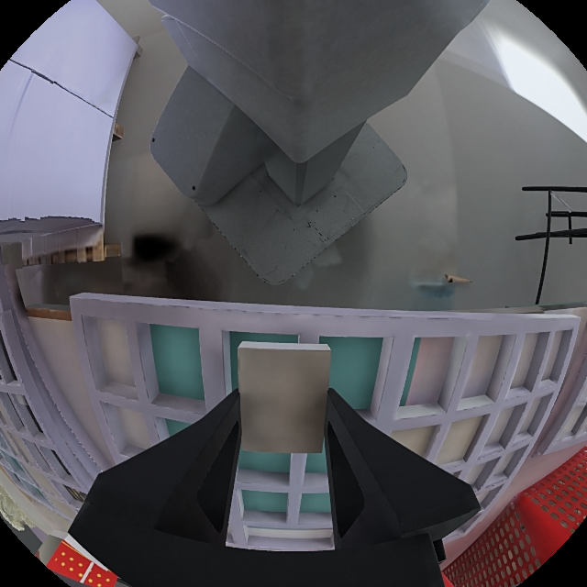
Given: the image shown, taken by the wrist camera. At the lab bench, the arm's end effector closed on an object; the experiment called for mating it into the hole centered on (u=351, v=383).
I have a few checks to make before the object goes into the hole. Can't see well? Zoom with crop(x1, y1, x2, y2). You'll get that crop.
crop(100, 200, 400, 500)
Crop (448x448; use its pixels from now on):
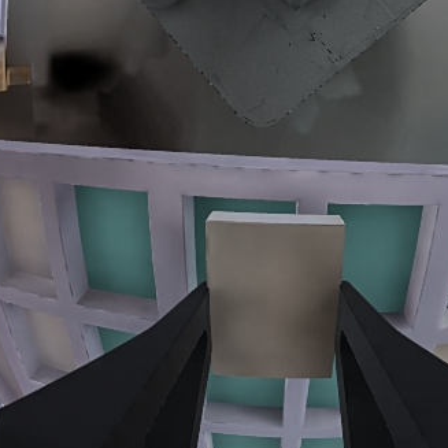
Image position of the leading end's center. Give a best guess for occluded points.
(274, 294)
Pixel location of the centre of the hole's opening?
(374, 274)
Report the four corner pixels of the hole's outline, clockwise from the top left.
(327, 202), (438, 204), (412, 331), (314, 333)
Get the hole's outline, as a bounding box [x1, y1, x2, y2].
[314, 202, 438, 333]
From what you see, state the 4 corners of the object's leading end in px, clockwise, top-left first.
(211, 210), (340, 214), (328, 360), (216, 357)
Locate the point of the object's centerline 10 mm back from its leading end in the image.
(273, 310)
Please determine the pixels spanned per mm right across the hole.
2.7
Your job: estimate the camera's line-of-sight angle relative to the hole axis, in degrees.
33
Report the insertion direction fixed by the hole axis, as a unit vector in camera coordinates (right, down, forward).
[0.00, -0.18, 0.98]
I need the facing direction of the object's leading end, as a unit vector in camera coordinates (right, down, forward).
[-0.01, -0.07, 1.00]
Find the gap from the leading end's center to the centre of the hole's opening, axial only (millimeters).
22
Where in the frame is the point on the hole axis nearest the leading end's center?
(388, 307)
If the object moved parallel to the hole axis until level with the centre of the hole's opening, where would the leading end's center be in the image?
(276, 261)
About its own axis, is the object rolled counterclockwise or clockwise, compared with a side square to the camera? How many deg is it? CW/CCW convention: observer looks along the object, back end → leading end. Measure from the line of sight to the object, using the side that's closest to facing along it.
1 degree counterclockwise
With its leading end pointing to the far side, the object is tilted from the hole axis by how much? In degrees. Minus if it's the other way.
6
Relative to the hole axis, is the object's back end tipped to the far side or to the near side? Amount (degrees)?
6 degrees to the near side
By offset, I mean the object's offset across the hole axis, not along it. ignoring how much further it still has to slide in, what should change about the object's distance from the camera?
make it farther
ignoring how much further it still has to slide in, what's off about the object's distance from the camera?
it's too close
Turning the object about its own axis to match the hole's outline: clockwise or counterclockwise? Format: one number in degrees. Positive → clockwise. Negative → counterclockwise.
1
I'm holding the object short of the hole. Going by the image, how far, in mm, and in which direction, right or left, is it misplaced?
34 mm, left
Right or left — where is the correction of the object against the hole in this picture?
Right
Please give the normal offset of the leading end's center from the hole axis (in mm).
37
